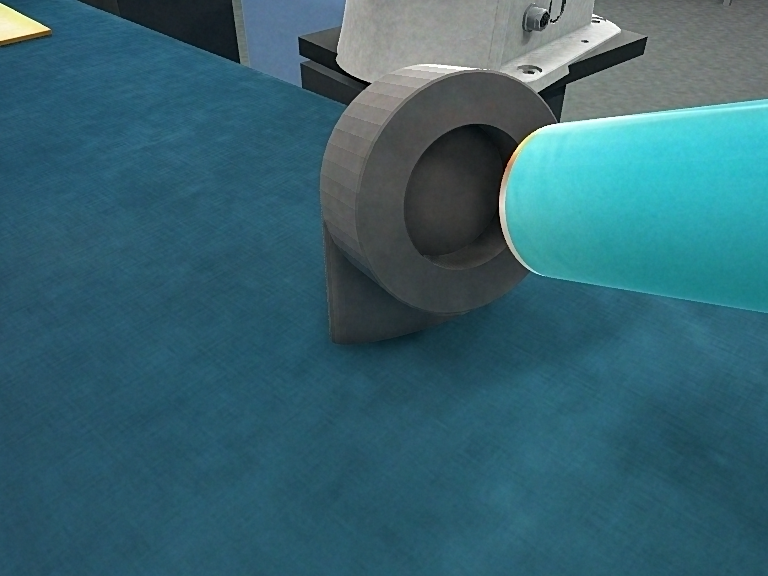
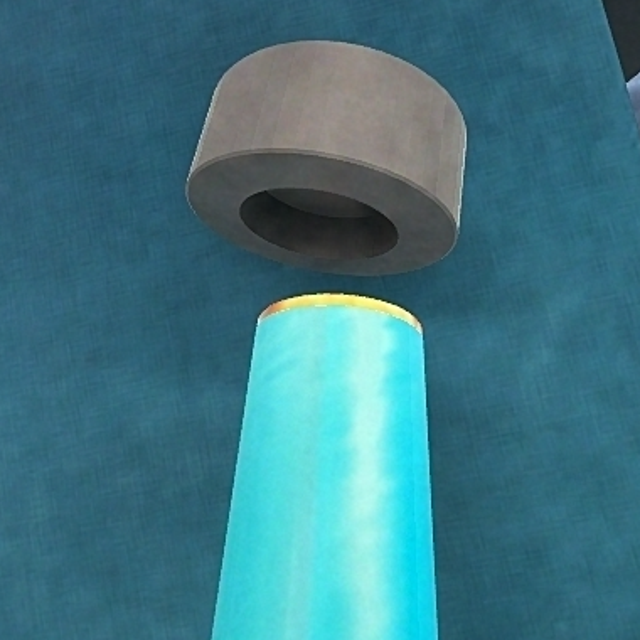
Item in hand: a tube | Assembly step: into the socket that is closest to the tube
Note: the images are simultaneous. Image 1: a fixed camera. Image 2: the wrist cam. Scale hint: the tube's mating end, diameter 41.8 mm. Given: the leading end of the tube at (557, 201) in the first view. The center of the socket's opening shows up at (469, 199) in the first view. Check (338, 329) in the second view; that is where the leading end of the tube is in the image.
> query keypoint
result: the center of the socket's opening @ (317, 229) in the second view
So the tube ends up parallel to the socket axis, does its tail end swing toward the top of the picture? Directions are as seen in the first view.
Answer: no

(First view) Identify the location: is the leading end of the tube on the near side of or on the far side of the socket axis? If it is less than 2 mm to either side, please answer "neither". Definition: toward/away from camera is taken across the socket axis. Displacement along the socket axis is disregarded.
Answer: far side

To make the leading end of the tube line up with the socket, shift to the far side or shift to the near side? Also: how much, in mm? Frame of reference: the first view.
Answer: near side, 7.5 mm

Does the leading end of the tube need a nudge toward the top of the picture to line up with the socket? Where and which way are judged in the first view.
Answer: no

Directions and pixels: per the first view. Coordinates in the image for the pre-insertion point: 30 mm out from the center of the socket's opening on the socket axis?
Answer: (528, 224)

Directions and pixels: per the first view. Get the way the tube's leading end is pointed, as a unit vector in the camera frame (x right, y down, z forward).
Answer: [-0.49, -0.13, 0.86]

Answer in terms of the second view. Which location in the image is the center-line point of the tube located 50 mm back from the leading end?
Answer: (327, 559)

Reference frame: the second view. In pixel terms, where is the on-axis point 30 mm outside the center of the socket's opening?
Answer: (297, 330)

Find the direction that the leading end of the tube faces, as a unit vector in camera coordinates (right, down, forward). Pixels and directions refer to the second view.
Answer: [0.08, -0.86, 0.49]

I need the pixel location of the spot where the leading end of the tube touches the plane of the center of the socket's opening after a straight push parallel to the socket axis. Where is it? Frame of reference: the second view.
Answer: (355, 229)

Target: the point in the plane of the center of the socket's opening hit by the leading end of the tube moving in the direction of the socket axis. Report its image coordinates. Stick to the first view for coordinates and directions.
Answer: (498, 181)
